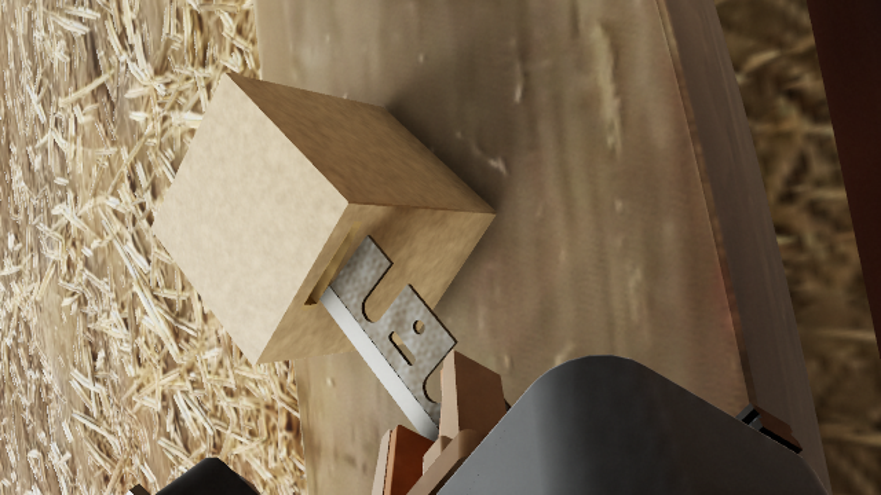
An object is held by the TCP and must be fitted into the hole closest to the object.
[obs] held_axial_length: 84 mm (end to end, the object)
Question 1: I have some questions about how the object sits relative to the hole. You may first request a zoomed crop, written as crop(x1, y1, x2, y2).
crop(220, 160, 520, 460)
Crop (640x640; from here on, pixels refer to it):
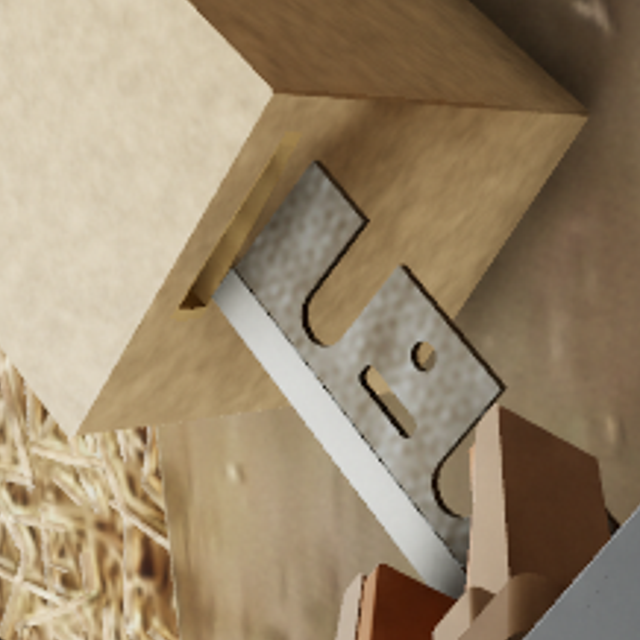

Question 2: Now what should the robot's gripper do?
Tilt the object's back end 3° right and 4° towards the camera, pivoting on its leading end. Move the object 2.4 mm left and 2.5 mm towards the camera. Then guide it straight in.
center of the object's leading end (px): (265, 230)
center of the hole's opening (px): (239, 229)
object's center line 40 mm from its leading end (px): (453, 468)
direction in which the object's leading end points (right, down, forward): [-0.60, -0.69, 0.41]
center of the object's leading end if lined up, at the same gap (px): (244, 235)
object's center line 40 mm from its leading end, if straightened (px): (462, 449)
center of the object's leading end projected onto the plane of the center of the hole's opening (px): (260, 224)
